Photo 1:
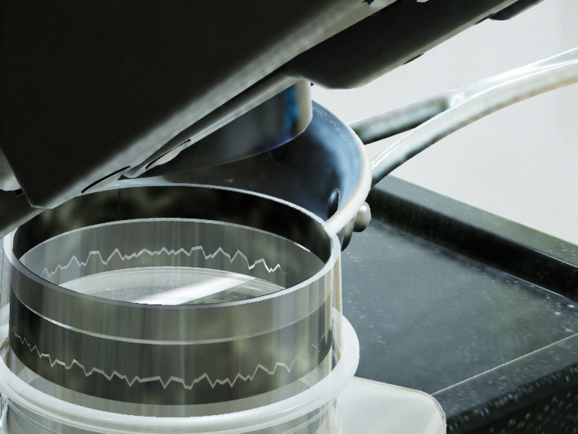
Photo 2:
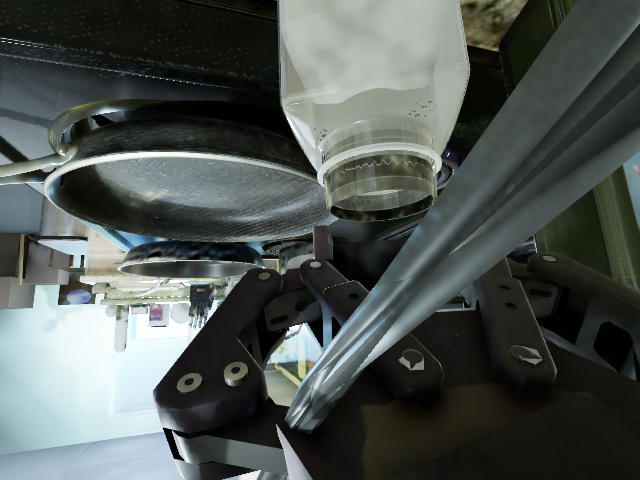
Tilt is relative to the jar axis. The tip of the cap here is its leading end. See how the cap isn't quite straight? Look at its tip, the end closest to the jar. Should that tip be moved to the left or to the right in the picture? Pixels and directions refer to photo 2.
Left

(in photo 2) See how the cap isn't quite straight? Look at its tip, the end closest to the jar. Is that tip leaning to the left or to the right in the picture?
Right

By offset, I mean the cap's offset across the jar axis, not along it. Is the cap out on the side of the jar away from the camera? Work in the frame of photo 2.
Yes

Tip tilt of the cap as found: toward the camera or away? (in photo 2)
As found, the tip is tilted 7° toward the camera.

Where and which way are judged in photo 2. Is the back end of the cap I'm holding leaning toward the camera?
No.
